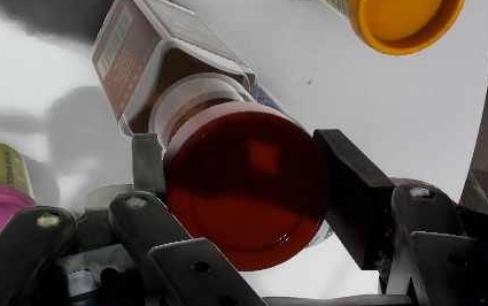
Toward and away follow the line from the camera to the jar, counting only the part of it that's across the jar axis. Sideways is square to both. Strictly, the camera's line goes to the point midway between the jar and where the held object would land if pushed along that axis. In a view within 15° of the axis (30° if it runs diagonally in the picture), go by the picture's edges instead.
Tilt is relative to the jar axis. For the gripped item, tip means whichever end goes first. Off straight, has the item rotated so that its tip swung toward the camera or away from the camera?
Away from the camera
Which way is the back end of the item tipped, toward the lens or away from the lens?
Toward the lens
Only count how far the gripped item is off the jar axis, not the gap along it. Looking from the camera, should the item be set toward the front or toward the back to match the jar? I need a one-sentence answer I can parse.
It should be set toward the back.
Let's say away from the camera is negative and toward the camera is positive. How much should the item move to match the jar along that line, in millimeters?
-6.7 mm
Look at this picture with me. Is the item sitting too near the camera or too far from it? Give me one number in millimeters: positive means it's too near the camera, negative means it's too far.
+6.7 mm
